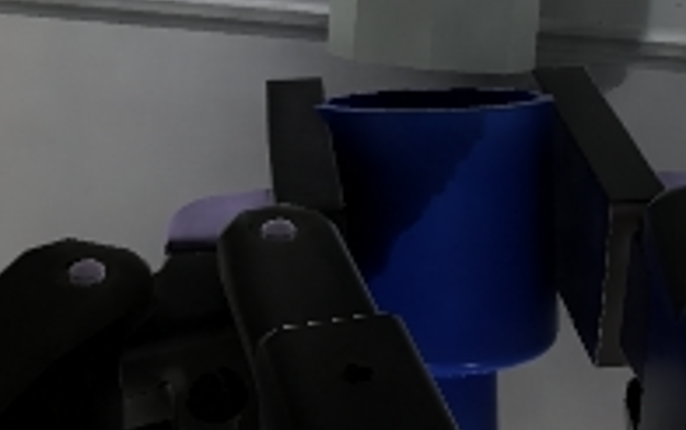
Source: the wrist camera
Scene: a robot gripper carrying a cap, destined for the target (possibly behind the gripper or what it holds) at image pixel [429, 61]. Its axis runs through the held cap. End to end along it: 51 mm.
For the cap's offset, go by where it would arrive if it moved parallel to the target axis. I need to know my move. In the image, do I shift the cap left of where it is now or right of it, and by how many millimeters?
Left of it, 1 mm

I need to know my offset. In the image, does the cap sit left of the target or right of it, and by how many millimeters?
Right of it, 1 mm

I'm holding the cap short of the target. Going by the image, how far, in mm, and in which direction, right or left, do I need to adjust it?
1 mm, left

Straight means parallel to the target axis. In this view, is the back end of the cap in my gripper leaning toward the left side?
No
